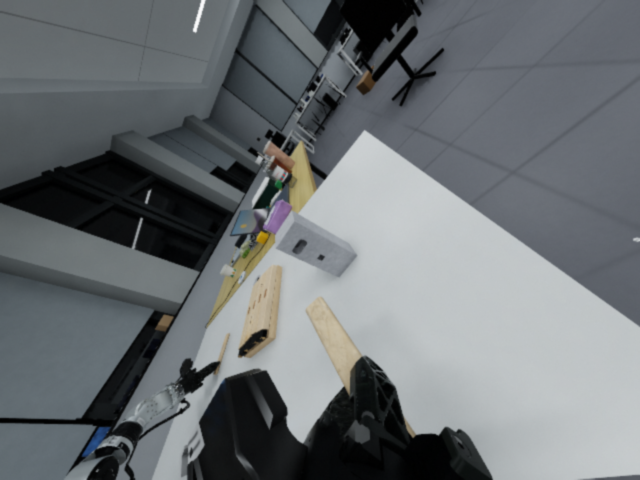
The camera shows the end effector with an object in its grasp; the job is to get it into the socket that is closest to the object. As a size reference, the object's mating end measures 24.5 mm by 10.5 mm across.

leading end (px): [314, 304]
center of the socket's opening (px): [299, 247]
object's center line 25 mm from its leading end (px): [323, 319]
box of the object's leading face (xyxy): [305, 296, 323, 312]
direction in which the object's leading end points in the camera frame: [-0.41, -0.38, 0.83]

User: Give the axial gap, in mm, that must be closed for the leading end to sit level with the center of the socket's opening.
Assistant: Unclear at this size: about 104 to 139 mm. A closer look would settle it.
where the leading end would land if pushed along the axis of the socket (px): [299, 247]

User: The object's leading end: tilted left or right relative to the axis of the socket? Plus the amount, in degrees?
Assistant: 12° left

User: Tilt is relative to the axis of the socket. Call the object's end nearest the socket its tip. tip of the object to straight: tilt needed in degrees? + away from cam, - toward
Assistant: -2°

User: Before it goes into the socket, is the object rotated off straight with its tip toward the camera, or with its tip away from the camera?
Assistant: It's rotated with its tip away from the camera.

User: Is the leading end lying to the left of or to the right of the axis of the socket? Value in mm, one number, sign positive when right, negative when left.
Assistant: -0.3

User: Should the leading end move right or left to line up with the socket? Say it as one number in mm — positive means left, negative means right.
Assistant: -0.3

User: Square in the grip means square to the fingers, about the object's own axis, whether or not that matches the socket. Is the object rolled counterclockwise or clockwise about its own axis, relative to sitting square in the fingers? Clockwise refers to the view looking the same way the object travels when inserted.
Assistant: clockwise

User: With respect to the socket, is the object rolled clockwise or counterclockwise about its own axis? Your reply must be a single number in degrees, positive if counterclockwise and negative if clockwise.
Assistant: -20

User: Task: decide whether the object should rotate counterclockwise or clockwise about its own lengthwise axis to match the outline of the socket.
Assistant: counterclockwise
